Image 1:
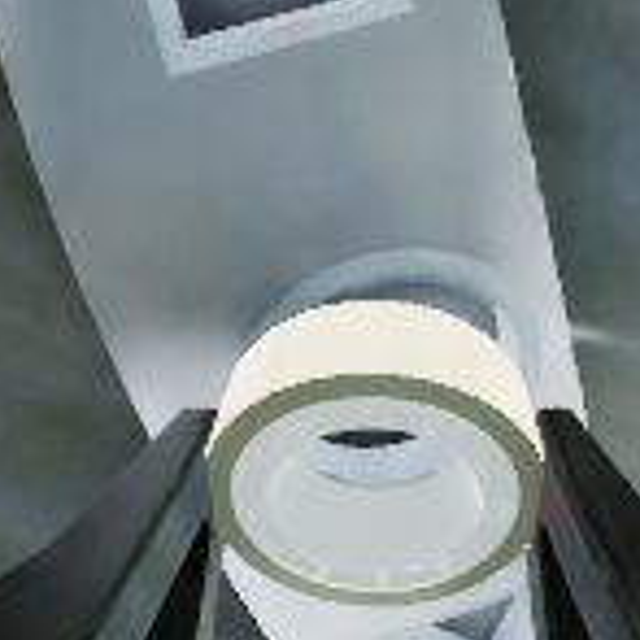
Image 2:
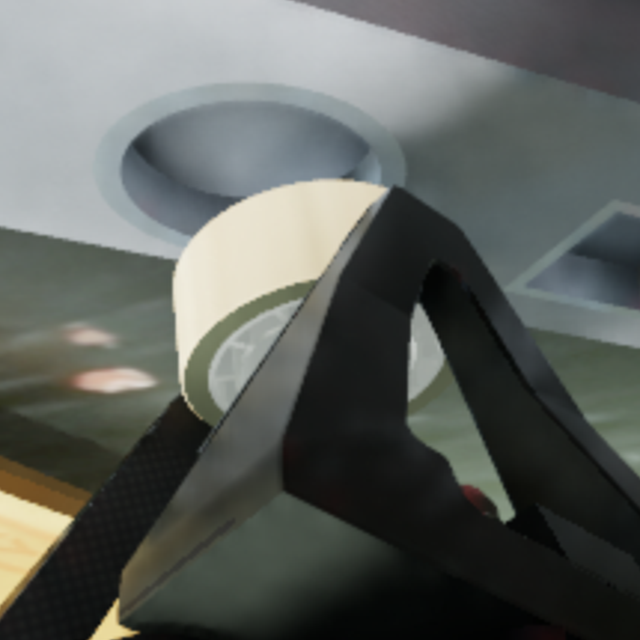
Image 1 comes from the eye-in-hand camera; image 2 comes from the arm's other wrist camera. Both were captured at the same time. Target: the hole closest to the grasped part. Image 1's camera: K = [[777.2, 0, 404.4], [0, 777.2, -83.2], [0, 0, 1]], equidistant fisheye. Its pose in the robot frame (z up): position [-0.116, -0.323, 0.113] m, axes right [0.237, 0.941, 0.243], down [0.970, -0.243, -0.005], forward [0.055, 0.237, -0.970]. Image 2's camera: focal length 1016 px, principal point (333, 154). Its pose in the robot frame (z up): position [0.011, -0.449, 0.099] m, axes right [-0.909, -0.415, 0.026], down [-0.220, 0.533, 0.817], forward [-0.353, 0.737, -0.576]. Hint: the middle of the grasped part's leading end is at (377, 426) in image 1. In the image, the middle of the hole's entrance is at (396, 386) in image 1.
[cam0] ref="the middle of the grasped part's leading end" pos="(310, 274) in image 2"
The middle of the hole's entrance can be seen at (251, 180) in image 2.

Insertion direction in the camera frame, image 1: [-0.24, 0.00, 0.97]
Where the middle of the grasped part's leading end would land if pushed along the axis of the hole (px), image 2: (309, 173)
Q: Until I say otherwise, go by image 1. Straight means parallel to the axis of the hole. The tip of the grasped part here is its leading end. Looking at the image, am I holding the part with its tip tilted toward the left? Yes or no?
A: No
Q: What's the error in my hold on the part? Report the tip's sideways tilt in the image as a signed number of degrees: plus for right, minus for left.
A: 12.8°
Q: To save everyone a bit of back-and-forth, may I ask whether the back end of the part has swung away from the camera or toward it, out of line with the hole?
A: Toward
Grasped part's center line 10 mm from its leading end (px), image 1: (375, 470)
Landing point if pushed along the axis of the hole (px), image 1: (352, 359)
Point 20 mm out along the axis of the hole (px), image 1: (429, 457)
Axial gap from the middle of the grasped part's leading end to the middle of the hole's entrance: 19 mm
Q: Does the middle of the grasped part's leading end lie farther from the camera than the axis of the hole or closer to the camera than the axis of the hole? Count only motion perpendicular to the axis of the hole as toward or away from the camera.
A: Closer
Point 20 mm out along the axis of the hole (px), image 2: (248, 287)
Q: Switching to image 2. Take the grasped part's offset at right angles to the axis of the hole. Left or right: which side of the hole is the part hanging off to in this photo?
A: right
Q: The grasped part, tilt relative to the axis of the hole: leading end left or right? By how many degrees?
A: 7.9 deg left
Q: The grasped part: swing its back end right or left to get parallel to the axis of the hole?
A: Left
